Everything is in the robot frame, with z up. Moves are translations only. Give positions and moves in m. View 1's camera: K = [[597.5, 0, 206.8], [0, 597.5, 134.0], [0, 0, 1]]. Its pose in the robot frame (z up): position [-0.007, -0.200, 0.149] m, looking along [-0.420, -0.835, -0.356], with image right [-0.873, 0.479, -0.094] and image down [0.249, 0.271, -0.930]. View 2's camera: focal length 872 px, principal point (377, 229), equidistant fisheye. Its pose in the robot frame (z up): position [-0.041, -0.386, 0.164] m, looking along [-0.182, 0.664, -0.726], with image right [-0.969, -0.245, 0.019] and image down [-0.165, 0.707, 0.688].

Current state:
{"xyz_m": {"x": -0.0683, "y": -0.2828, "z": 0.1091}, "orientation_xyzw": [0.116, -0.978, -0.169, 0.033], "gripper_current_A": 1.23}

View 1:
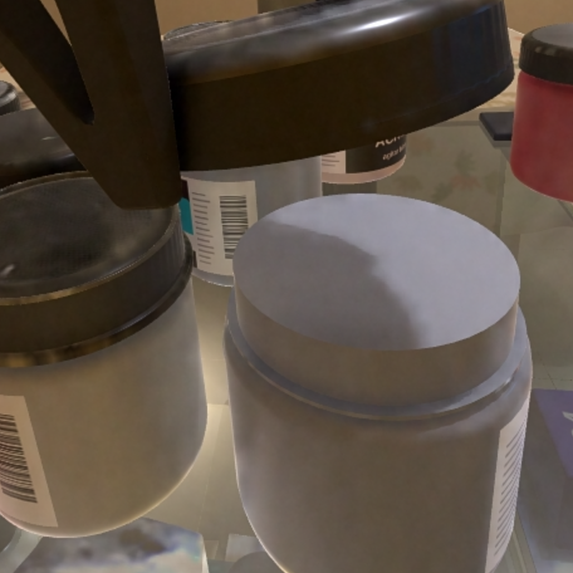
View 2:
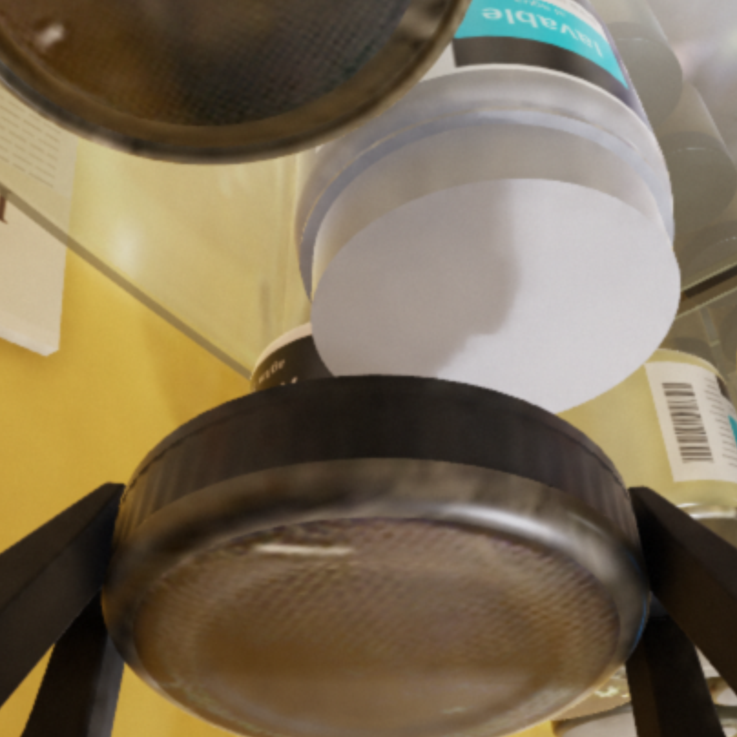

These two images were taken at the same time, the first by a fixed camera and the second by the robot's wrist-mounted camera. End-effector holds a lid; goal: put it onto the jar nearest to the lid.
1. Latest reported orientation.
[0.116, -0.978, -0.169, 0.033]

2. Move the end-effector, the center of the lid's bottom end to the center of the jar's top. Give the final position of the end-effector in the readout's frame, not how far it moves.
{"x": -0.0885, "y": -0.2875, "z": 0.0669}

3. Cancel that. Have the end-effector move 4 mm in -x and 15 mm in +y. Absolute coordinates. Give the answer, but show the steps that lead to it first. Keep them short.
Now at {"x": -0.0683, "y": -0.2828, "z": 0.1091}
Move by {"x": -0.0040, "y": 0.0150, "z": 0.0000}
x: -0.0683 - 0.0040 = -0.0723
y: -0.2828 + 0.0150 = -0.2678
z: 0.1091 + 0.0000 = 0.1091
So: {"x": -0.0723, "y": -0.2678, "z": 0.1091}
